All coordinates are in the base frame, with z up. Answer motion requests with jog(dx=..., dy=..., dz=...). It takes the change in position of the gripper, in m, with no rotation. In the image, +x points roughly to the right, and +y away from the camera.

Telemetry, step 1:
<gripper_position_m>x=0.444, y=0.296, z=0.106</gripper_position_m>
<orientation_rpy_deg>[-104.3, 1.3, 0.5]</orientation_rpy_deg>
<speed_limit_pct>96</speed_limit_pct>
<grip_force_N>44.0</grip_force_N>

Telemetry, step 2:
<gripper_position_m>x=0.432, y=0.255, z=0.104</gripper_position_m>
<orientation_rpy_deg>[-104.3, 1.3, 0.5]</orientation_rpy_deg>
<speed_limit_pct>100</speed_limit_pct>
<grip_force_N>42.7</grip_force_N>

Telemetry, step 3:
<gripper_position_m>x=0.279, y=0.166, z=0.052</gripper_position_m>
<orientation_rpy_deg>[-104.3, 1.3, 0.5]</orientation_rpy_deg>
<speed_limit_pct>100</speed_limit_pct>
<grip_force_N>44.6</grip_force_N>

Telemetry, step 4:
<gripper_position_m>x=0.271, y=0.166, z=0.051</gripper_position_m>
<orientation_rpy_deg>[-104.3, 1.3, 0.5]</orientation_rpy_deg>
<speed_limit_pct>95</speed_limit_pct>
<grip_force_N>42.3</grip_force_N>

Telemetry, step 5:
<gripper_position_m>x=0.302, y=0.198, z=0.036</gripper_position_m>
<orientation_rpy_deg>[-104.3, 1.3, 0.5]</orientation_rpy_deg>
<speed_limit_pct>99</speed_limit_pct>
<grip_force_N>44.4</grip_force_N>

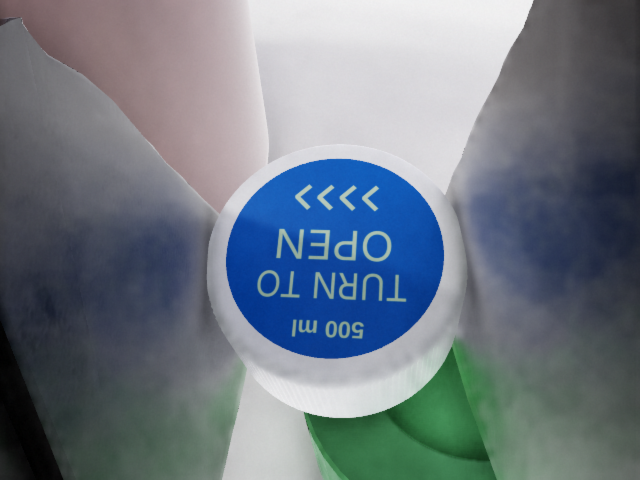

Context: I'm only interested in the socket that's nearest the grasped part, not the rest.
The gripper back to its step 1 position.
jog(dx=0.142, dy=0.098, dz=0.070)
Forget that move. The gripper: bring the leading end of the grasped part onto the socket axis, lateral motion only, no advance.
jog(dx=0.018, dy=0.001, dz=0.000)
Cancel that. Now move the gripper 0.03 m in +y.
jog(dx=0.000, dy=0.030, dz=0.000)
